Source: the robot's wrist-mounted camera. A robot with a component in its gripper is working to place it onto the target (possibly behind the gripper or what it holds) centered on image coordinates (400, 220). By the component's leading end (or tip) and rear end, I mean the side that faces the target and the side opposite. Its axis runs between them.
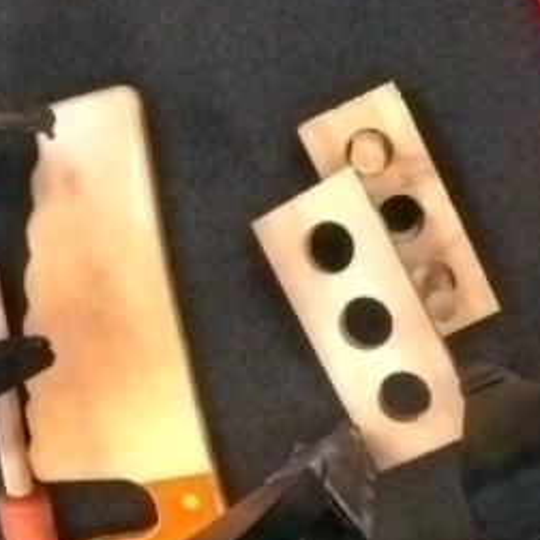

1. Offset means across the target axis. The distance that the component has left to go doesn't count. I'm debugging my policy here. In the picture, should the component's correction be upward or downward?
Upward
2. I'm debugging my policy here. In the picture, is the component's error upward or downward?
Downward
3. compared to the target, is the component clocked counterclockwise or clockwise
counterclockwise
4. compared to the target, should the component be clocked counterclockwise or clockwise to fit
clockwise
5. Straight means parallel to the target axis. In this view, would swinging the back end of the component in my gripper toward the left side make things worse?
Yes
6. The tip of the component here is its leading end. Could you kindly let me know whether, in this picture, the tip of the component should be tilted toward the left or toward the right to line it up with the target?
The tip should be tilted toward the left.
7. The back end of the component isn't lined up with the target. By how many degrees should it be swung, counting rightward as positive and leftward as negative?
+11.6°
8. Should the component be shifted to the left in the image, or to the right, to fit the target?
It should be shifted to the right.
